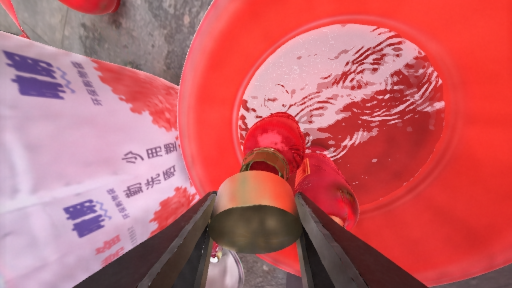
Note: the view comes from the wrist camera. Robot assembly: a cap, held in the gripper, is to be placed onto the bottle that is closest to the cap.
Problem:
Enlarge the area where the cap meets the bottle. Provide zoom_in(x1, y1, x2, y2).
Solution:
zoom_in(160, 90, 350, 280)
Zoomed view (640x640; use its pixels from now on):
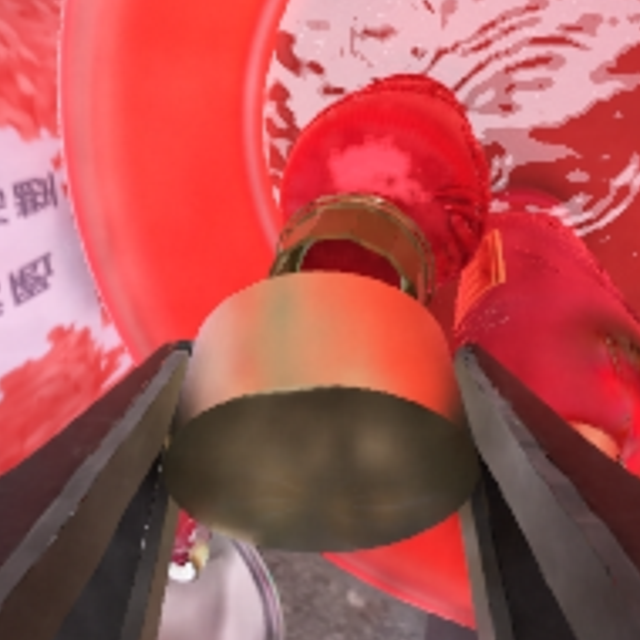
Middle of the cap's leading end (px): (320, 363)
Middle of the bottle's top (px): (339, 306)
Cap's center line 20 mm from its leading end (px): (320, 470)
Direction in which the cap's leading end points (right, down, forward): [0.00, -0.54, 0.84]
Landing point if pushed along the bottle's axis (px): (355, 273)
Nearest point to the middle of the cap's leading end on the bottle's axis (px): (301, 402)
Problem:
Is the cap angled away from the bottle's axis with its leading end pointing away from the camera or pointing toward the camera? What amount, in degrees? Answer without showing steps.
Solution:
Toward, 9 degrees
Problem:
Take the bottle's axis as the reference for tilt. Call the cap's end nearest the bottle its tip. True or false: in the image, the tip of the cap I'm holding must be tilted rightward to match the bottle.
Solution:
True
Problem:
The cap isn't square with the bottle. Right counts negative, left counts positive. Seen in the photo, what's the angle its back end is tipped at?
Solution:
-17°
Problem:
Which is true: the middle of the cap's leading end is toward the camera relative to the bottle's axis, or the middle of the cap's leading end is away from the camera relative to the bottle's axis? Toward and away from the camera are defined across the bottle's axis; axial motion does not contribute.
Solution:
Toward
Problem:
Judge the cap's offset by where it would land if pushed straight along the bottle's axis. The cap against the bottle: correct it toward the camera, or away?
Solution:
away
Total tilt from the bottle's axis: 19 degrees
